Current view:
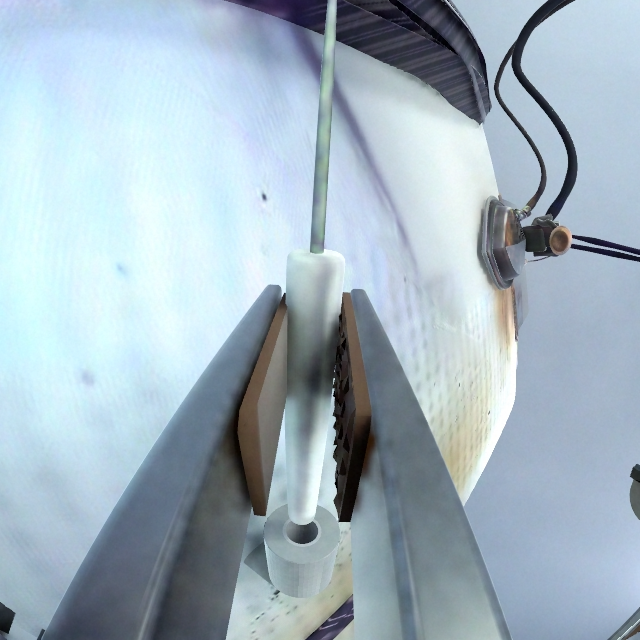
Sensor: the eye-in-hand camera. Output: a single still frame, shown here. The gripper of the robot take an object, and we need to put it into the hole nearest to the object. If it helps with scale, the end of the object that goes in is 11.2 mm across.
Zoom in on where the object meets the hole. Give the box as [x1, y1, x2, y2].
[240, 460, 370, 590]
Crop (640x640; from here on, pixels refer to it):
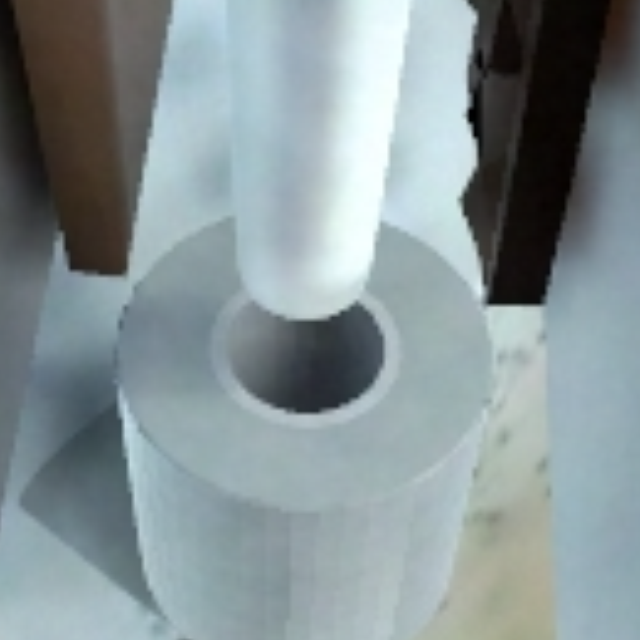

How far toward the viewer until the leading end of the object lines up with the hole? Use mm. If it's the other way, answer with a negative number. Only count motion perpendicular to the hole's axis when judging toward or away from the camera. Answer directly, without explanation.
-2.4

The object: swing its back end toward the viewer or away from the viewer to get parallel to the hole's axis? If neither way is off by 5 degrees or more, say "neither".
neither
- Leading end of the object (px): (303, 274)
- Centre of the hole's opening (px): (305, 347)
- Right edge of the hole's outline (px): (386, 350)
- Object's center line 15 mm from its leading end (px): (309, 164)
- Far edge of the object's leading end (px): (305, 223)
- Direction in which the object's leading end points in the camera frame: [-0.06, 0.91, 0.40]
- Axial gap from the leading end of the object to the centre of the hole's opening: 15.2 mm
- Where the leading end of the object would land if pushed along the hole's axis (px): (299, 369)
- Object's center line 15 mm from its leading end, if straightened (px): (308, 160)
